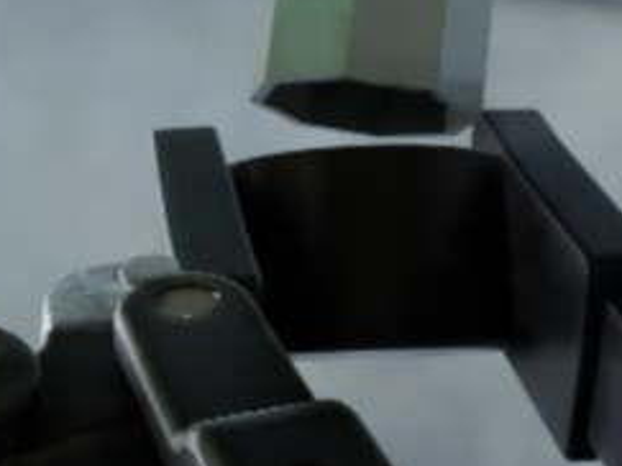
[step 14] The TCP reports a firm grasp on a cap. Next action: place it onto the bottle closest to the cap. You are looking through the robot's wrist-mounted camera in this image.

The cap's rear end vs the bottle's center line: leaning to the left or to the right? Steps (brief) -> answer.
Leading end at (357, 166)
20 mm back along its center line: (368, 356)
If it were straight, that would be at (337, 353)
The difference has a component of 31.7 px to the right
At about 9.71 px/mm, that's 31.7 / 9.71 = 3.3 mm
Its rear end leans asin(3.3 / 20) = 9° that way, so its leading end points to the left
=> Right
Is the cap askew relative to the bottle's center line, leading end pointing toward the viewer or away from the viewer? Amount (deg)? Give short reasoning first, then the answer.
If it were straight, the cap would be seen about 78° from end-on
It's seen about 82° from end-on
Its rear end leans 82 - 78 = 4° away from the viewer, so its leading end points toward the viewer
=> Toward, 4°
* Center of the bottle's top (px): (362, 110)
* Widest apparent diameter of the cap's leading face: 291 px
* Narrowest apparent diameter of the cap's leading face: 41 px
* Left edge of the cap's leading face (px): (212, 173)
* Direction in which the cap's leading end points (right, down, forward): [-0.04, -0.98, 0.18]
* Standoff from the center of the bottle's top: 7.1 mm
